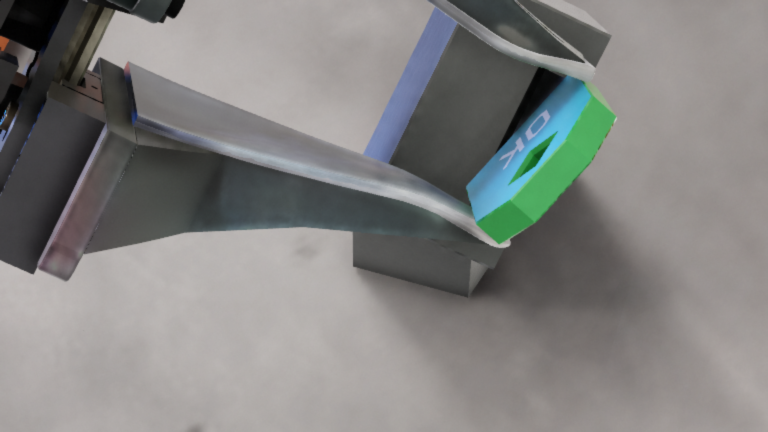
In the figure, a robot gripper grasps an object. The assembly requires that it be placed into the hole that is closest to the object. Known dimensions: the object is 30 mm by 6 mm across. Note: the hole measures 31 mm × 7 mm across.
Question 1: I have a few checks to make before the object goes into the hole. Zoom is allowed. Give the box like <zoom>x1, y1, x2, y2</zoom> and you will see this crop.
<zoom>270, 0, 650, 380</zoom>
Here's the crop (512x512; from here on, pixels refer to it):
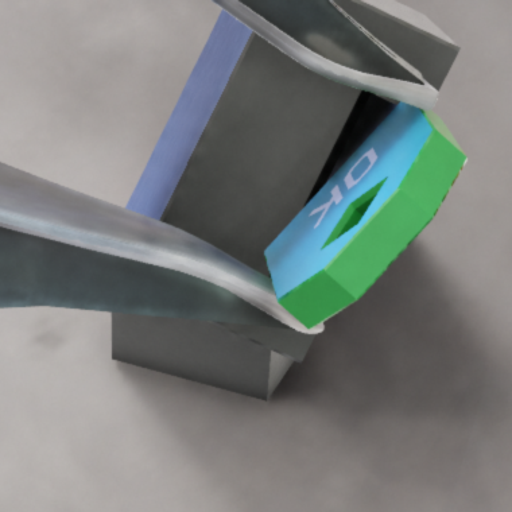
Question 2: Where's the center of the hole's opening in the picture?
[336, 193]
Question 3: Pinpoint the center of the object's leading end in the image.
[352, 186]
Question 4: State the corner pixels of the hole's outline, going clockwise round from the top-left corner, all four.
[362, 88], [405, 108], [310, 297], [267, 277]
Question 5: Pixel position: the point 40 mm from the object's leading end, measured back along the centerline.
[378, 244]
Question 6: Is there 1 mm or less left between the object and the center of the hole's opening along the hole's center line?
no
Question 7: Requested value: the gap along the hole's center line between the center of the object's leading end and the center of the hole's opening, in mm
28 mm
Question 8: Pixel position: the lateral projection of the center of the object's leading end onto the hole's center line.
[367, 237]
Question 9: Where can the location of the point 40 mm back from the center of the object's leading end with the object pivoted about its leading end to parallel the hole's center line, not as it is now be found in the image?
[401, 253]
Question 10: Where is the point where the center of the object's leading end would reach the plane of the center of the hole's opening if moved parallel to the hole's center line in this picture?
[322, 144]
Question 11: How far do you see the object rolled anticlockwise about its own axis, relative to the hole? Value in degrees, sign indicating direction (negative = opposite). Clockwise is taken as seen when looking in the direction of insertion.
-16
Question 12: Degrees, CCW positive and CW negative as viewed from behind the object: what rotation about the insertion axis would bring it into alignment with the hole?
16°
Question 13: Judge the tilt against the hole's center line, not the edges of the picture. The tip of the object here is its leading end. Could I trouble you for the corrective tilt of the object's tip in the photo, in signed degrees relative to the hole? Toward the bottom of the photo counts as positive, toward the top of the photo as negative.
-2°
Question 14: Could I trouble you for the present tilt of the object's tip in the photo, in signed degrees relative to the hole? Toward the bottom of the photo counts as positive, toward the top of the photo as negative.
+2°
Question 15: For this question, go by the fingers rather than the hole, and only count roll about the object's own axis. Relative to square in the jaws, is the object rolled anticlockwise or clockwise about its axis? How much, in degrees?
clockwise, 15°
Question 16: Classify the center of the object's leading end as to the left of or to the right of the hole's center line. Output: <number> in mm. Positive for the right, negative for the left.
-2
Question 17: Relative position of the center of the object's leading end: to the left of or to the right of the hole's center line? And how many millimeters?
left, 2 mm
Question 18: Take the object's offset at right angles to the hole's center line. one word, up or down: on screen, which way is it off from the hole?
up
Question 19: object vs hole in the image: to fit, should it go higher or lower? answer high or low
low
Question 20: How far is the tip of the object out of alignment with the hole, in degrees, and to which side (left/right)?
4 degrees, right
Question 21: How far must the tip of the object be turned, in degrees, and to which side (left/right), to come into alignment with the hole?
4 degrees, left
